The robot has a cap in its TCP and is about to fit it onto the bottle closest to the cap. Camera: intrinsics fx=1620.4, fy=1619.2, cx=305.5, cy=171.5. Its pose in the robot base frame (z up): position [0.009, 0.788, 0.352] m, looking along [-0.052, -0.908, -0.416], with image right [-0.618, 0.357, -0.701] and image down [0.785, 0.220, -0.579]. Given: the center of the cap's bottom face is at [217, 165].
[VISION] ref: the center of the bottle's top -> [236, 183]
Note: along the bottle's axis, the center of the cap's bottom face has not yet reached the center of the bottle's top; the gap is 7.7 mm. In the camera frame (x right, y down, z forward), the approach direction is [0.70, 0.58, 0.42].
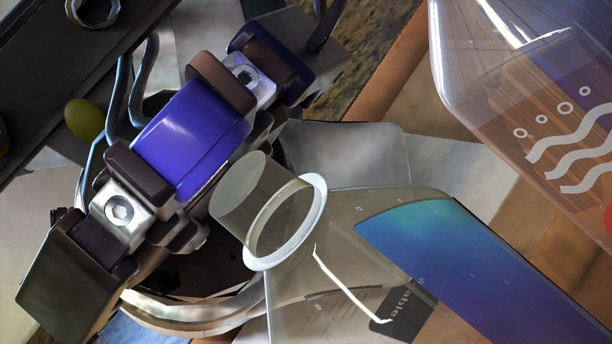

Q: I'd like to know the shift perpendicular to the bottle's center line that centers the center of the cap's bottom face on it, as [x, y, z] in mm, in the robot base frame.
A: [0.5, 0.0, 0.0]
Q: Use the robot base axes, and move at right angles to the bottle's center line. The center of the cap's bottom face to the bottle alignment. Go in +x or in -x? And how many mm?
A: +x, 0.5 mm
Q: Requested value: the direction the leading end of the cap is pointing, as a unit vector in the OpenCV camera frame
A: [0.73, 0.68, 0.10]
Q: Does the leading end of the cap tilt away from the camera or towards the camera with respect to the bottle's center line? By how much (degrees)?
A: Towards, 19°
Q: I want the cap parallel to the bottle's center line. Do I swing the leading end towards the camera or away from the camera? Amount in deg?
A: Away, 19°
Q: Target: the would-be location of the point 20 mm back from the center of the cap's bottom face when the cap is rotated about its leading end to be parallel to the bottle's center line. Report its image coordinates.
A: [164, 123]
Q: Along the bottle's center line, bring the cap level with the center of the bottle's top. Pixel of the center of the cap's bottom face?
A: [237, 181]
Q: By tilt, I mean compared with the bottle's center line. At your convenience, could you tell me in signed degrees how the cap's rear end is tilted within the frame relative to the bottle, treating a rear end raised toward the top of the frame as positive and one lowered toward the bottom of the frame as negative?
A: +4°
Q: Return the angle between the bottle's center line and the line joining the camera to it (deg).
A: 67°
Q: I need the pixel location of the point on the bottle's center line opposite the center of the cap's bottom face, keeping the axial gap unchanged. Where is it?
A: [216, 167]
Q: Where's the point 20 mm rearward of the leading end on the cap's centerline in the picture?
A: [164, 116]
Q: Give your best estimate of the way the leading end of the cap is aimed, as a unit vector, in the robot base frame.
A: [0.07, 0.32, -0.94]
